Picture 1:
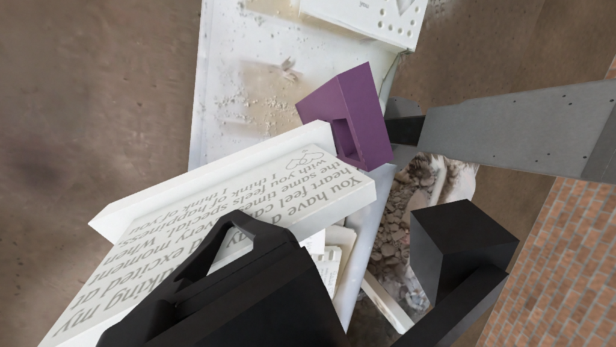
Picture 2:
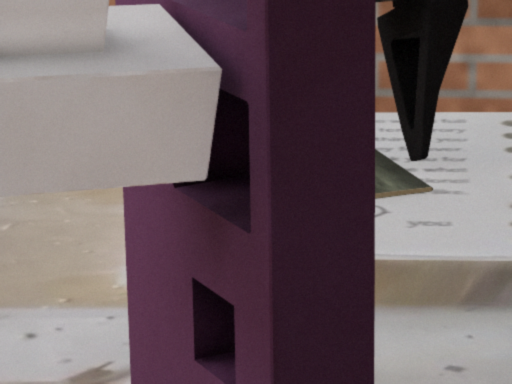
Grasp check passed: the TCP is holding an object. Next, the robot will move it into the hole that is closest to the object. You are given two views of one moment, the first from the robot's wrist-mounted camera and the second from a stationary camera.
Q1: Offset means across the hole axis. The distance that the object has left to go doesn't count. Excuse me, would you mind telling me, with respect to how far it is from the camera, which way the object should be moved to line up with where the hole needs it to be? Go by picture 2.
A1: Farther from the camera

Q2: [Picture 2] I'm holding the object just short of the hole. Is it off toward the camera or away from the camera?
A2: It's off toward the camera.

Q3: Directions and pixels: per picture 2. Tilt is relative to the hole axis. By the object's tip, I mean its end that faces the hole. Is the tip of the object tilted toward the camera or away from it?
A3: toward

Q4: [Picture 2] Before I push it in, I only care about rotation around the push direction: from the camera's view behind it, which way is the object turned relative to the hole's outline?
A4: Clockwise

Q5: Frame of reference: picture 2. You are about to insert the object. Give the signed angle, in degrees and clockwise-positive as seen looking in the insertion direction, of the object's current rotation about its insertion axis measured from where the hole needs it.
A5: +11°

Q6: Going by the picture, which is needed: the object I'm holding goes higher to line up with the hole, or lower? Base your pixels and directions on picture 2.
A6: lower

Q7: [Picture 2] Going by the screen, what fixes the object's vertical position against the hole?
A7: Bring it lower

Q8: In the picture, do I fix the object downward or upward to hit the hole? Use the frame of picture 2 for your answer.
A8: Fix it downward in the picture.

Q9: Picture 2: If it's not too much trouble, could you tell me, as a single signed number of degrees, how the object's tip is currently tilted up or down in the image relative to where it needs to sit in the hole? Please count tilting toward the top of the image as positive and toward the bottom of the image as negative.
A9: -5°

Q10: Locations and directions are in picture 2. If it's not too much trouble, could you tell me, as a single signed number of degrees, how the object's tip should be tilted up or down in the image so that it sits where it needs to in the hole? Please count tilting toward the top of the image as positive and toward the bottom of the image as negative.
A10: +5°

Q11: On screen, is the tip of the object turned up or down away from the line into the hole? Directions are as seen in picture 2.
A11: down
